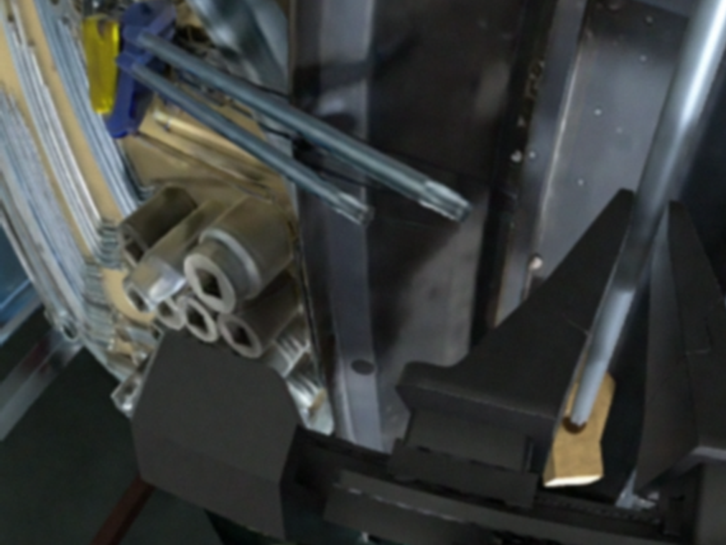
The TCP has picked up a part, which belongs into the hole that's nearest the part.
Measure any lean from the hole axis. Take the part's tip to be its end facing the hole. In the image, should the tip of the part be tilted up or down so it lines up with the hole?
up

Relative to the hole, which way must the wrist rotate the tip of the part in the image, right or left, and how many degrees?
Left, 5.5 degrees

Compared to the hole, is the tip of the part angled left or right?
Right.
